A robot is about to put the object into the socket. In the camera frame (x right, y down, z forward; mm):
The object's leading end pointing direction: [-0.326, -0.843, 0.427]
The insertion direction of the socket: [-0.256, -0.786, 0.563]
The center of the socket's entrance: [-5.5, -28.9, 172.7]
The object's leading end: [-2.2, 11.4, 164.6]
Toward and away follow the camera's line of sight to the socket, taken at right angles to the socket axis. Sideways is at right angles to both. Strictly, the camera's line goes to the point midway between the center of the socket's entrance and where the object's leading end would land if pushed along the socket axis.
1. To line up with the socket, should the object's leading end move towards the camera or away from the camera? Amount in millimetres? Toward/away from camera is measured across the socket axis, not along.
Towards, 15 mm
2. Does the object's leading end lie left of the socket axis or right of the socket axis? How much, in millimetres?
Left, 9 mm
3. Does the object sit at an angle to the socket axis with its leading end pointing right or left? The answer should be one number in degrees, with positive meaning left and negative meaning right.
3
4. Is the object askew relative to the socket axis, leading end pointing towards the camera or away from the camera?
Towards
